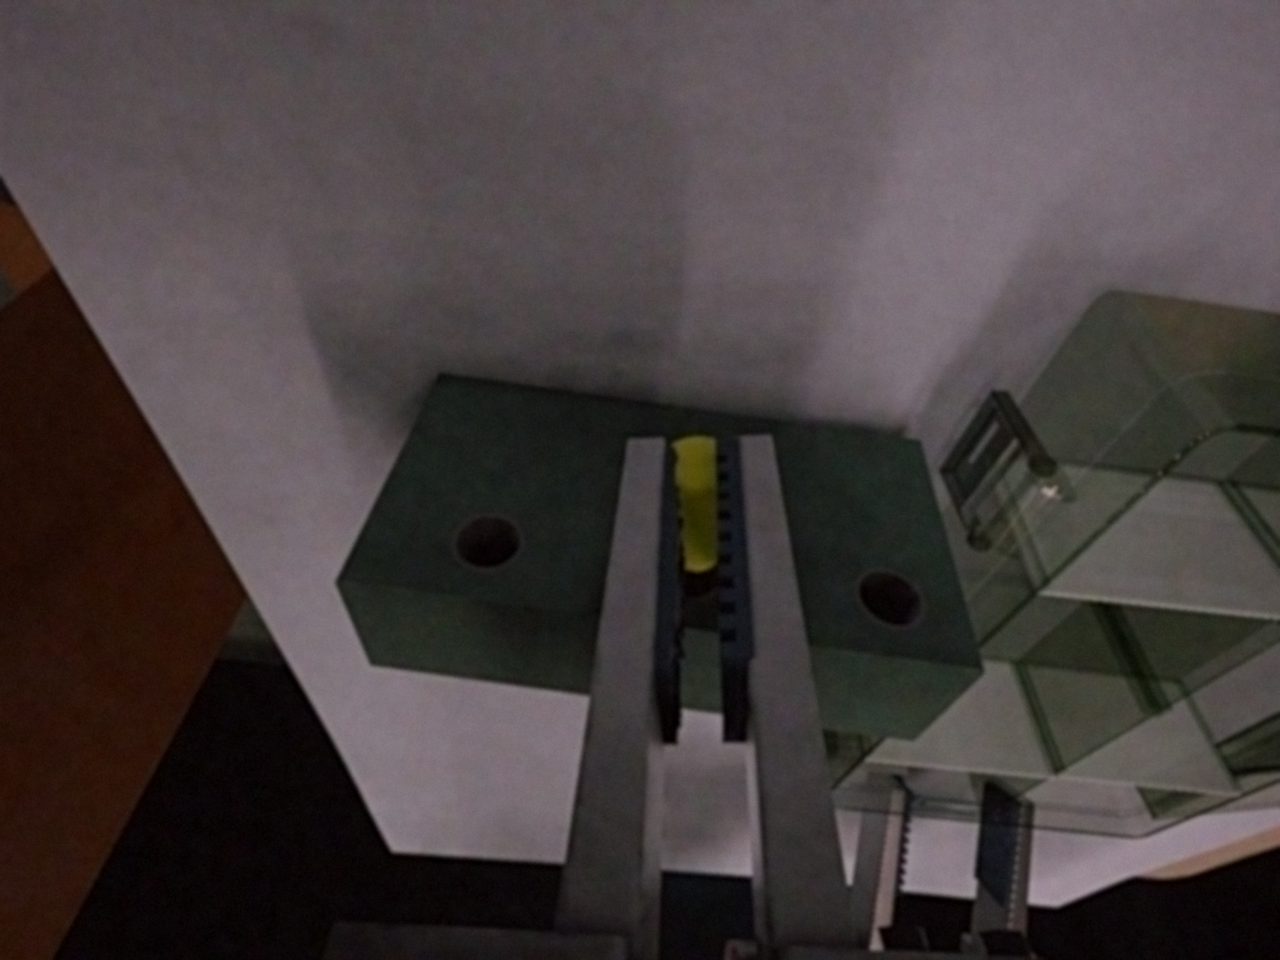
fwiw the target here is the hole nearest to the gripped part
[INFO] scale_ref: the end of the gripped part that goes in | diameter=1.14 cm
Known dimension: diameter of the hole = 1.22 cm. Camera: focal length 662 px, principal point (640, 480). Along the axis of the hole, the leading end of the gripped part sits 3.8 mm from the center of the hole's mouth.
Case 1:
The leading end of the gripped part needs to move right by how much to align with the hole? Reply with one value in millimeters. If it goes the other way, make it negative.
-1
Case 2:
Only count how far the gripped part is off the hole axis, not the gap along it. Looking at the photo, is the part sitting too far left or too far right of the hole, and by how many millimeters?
Too far right, 1 mm
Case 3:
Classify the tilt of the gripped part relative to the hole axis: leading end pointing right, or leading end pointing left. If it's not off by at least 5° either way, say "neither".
Right
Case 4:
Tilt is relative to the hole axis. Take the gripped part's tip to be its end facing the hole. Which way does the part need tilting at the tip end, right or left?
Left
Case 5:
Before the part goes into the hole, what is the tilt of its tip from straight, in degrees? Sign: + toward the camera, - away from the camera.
+2°
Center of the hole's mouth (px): (689, 569)
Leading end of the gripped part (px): (696, 558)
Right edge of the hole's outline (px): (720, 578)
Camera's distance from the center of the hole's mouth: 12.9 cm
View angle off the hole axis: 36°
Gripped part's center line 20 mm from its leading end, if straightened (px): (715, 487)
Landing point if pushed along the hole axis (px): (692, 569)
